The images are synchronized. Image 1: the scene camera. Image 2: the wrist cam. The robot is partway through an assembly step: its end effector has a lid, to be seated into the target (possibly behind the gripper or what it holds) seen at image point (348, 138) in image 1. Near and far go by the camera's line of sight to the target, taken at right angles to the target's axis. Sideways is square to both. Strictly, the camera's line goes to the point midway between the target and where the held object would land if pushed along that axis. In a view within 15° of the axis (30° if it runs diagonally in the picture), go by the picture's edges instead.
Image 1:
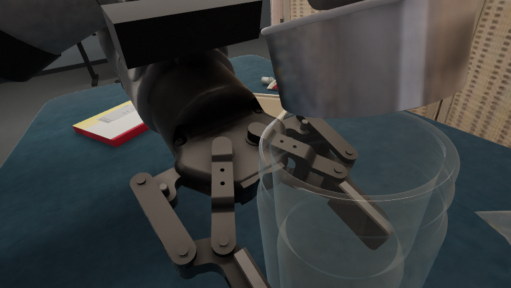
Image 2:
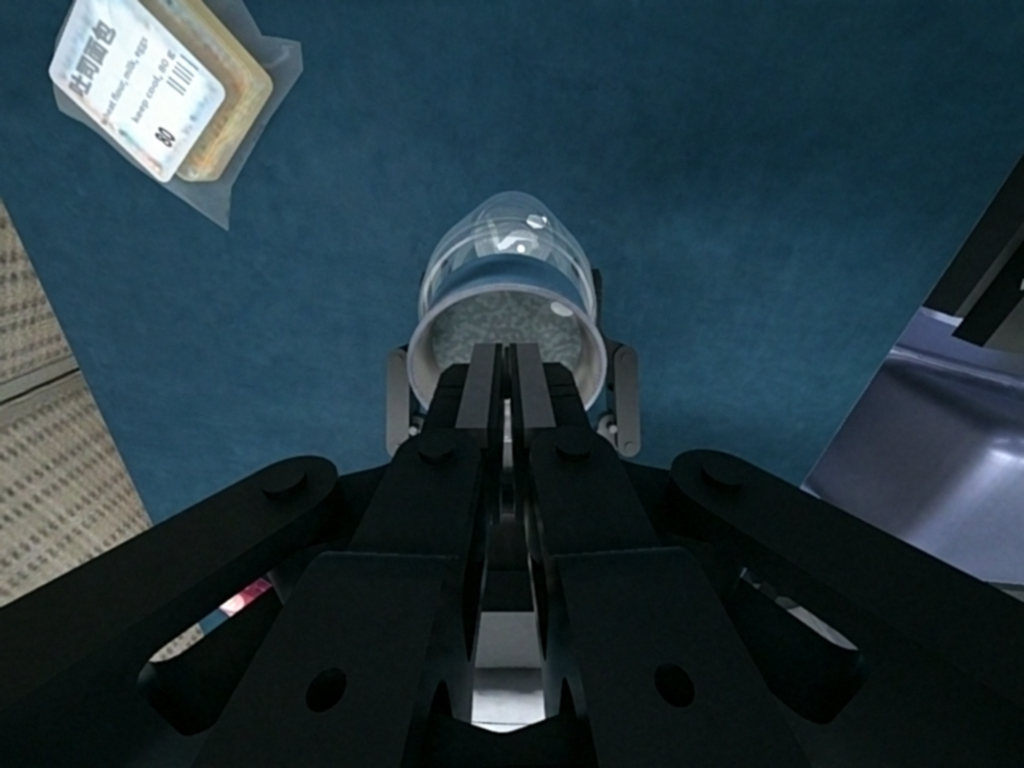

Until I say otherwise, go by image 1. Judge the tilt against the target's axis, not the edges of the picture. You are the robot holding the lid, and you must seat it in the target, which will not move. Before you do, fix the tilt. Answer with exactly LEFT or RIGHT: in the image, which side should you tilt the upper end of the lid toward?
RIGHT

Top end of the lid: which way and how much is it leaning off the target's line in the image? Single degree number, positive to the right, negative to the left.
-10°

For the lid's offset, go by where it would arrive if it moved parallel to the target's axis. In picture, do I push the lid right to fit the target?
No

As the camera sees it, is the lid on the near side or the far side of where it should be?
the near side

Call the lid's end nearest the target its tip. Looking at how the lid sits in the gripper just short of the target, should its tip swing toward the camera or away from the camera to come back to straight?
Its tip should swing 6° away from the camera.

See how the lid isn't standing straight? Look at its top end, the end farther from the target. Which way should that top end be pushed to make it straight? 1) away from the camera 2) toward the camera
2
